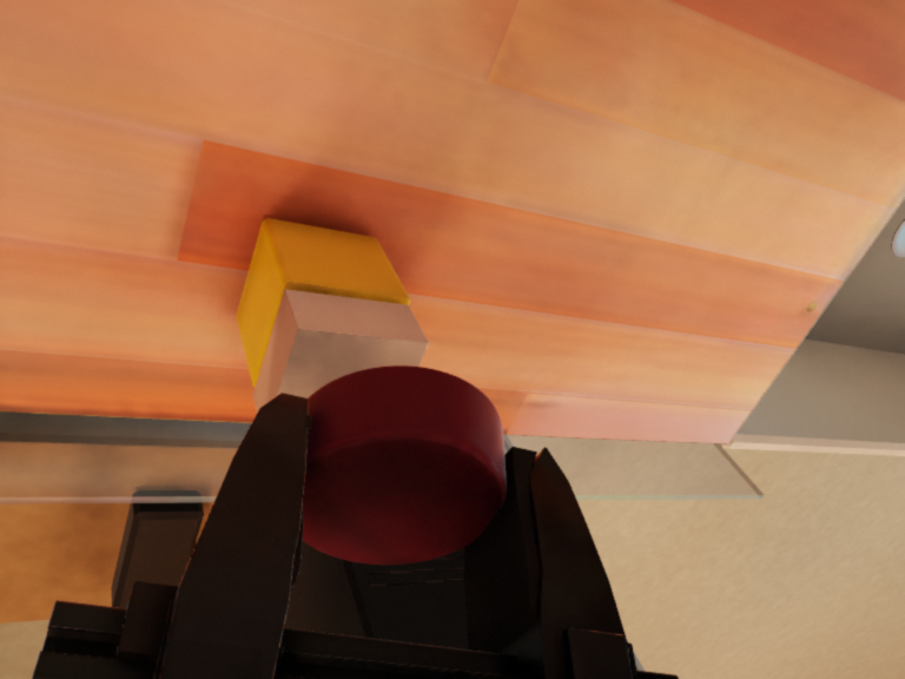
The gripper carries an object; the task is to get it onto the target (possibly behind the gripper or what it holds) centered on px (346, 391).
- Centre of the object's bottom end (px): [396, 436]
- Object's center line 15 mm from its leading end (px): [398, 501]
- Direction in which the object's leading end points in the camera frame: [-0.07, -0.69, 0.72]
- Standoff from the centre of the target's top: 19.0 mm
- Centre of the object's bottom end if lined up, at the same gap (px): [370, 453]
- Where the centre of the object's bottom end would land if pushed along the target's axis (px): [370, 374]

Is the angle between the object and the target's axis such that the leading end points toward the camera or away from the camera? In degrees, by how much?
Toward, 1°

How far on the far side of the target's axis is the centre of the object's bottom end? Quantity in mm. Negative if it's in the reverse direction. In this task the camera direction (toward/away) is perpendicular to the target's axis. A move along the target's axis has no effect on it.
-1.8

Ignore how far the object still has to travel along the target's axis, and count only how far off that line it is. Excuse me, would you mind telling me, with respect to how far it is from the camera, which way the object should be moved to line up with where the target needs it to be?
Farther from the camera

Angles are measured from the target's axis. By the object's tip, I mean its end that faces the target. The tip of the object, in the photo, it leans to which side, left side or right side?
right

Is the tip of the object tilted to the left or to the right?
The tip is tilted to the right.
